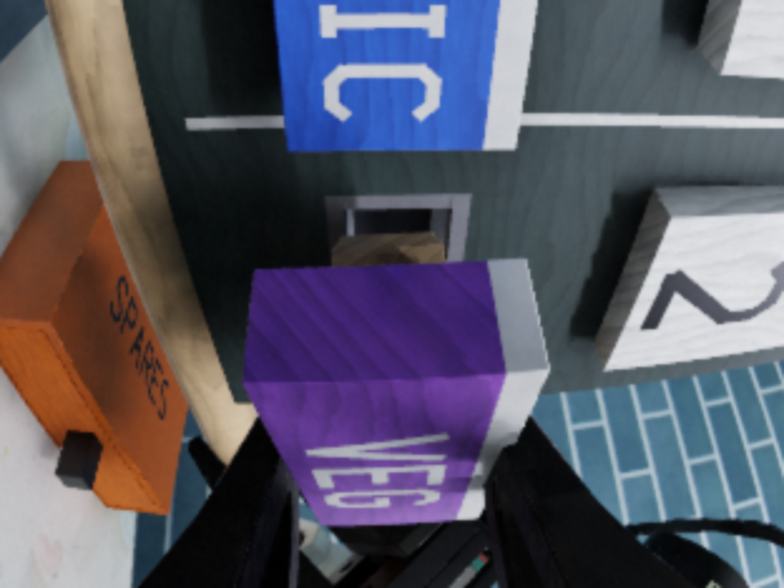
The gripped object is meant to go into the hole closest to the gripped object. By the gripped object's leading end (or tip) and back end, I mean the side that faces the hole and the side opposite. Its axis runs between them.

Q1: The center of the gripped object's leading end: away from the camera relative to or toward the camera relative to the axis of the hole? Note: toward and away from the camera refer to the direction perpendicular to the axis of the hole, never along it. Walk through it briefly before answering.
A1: Leading end at (389, 294), hole at (396, 282)
Gap along the axis ≈ 12.6 mm
Pushed straight in, it lands at (386, 248)
Its miss has a component of 34.8 px toward the camera
Scale that way ≈ 3.23 px/mm
Offset = 34.8 / 3.23 = 10.8 mm
Answer: Toward
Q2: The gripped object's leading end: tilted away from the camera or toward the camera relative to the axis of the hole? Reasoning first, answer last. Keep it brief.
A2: If it were straight, the gripped object would be seen about 50° from end-on
It's seen about 56° from end-on
Its back end leans 56 - 50 = 6° away from the camera, so its leading end points toward the camera
Answer: Toward
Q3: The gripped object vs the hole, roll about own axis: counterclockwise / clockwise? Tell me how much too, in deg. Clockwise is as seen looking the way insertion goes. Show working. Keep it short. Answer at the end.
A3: Across its leading end, its midline runs from (346, 296) to (431, 292)
Matched to the hole, that would run from (346, 295) to (431, 293)
So it's rolled about 2° counterclockwise
Answer: Counterclockwise, 2 deg
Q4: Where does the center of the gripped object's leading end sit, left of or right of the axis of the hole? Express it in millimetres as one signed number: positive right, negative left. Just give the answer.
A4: -1.7
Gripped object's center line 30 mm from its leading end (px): (396, 443)
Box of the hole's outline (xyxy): [346, 209, 450, 340]
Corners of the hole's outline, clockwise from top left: (346, 211), (450, 209), (436, 338), (353, 340)
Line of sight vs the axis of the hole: 48 deg
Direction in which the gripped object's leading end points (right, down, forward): [-0.06, -0.71, 0.71]
